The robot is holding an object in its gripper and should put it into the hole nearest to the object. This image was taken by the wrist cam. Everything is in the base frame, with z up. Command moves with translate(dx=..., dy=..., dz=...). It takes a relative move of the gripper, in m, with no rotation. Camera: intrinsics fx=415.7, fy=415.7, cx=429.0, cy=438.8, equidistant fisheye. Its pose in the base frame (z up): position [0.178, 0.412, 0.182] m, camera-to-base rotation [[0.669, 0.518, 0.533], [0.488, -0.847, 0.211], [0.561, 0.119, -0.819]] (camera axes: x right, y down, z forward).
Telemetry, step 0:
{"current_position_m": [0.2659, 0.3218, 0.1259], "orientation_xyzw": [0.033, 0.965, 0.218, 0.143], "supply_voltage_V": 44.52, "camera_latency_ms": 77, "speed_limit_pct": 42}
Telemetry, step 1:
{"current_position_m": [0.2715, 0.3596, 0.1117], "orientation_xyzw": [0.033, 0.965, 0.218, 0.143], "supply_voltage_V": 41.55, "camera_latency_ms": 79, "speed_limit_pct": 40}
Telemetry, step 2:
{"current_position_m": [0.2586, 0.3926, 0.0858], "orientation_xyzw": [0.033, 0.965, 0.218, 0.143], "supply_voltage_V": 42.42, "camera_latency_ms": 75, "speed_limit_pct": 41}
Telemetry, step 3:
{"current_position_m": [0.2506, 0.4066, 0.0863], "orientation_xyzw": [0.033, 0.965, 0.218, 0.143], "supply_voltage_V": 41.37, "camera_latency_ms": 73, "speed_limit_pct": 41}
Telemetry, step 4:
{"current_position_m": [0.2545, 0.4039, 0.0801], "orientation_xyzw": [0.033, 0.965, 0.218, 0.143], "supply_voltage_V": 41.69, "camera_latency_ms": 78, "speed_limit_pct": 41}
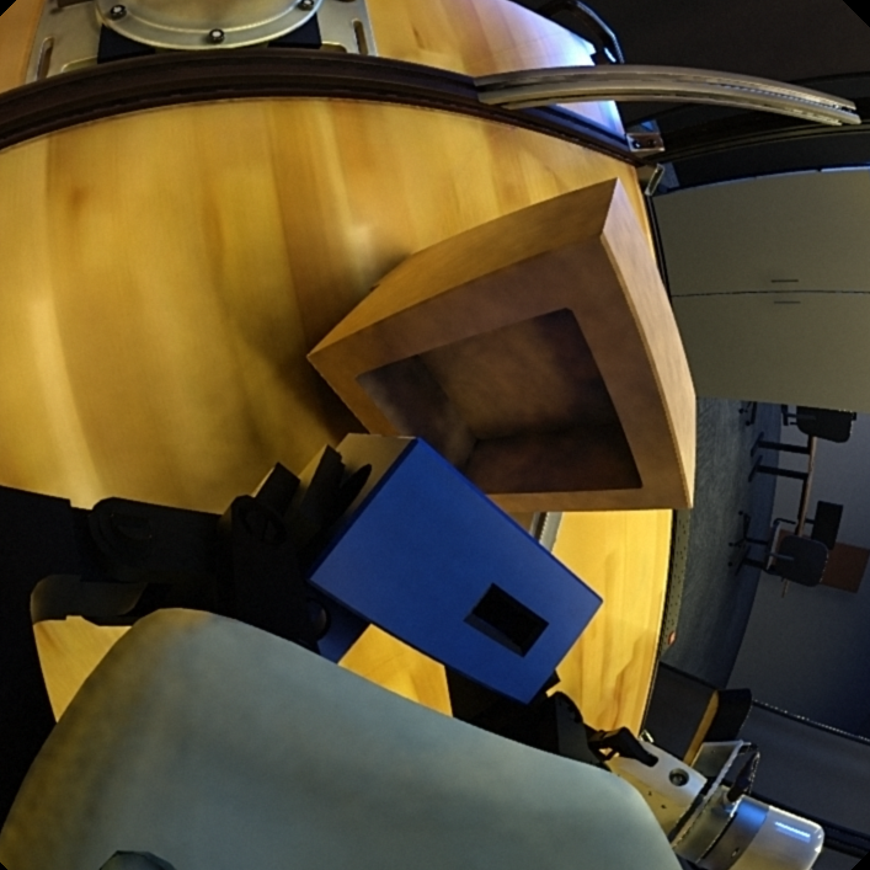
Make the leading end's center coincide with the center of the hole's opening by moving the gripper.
translate(dx=0.0063, dy=0.0279, dz=-0.0080)
